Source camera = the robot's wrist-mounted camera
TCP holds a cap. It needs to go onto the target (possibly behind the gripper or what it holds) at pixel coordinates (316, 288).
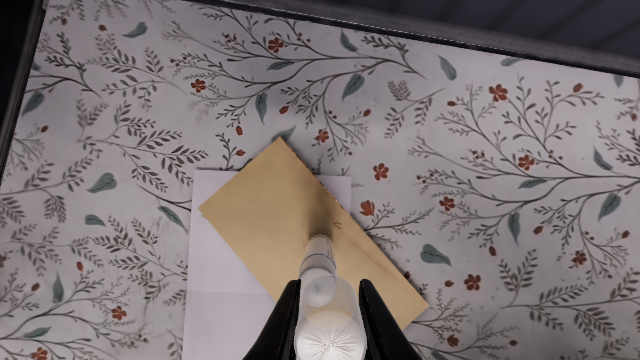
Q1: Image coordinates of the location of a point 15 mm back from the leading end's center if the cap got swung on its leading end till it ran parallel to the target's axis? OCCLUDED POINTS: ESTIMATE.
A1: [329, 321]
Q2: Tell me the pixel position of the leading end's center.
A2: [328, 302]
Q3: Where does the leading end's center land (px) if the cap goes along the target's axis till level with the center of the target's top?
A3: [328, 280]
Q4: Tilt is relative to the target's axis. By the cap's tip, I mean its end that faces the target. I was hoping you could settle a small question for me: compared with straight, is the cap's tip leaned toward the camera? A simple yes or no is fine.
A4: Yes
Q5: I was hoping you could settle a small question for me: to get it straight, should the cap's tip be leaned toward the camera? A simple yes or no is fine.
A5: No
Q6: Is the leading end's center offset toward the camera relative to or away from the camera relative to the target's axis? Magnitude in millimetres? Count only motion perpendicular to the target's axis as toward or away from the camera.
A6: 4.5 mm toward
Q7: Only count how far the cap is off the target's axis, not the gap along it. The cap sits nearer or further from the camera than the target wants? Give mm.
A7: Nearer, 4.5 mm.
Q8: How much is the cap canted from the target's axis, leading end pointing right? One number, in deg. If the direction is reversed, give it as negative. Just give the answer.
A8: -0.4
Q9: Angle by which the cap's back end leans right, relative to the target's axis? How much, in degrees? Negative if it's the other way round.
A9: 0.4
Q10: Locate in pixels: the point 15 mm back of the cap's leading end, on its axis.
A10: [329, 324]
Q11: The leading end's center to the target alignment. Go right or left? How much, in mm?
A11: 6.1 mm left
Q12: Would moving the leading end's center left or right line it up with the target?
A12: Left
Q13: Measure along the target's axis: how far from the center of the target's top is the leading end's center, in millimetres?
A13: 24.5 mm
